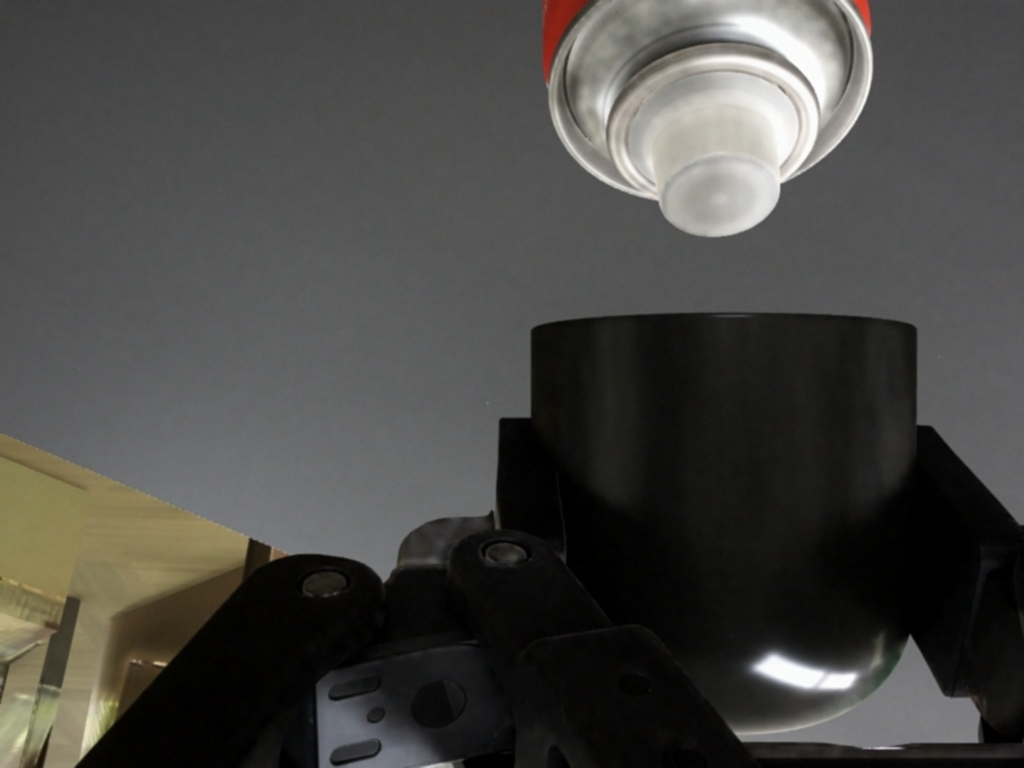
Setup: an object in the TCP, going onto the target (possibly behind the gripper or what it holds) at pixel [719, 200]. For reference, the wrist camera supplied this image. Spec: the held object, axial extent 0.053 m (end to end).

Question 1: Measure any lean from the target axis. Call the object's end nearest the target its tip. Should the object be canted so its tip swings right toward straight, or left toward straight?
Left
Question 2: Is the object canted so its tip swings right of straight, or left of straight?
Right
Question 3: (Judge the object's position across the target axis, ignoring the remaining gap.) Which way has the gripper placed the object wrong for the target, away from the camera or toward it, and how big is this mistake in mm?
Away from the camera, 2.5 mm.
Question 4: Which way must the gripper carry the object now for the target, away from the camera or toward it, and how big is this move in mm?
Toward the camera, 2.5 mm.
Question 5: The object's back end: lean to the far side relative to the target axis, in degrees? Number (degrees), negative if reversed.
31.1
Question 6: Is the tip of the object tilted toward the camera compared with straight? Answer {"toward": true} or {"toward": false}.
{"toward": true}
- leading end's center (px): (718, 331)
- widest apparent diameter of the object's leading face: 386 px
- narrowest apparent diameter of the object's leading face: 33 px
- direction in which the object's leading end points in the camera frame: [0.01, -1.00, 0.04]
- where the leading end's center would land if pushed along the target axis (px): (706, 213)
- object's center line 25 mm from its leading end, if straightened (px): (734, 490)
